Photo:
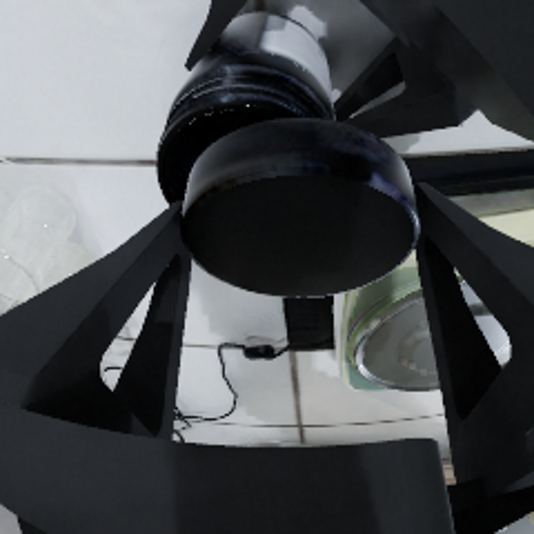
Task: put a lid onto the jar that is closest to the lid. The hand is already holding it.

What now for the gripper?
Swing the lid's back end 3 deg left and 12 deg towards the camera, pivoting on its leading end. Shift the lid 17.7 mm left and 4.8 mm away from the camera. Then slide it straight on.
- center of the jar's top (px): [242, 184]
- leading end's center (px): [299, 200]
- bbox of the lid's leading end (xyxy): [189, 116, 410, 257]
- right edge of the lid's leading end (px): [406, 204]
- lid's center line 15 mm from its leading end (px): [300, 244]
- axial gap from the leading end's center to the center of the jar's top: 10.8 mm
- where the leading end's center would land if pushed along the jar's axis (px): [300, 178]
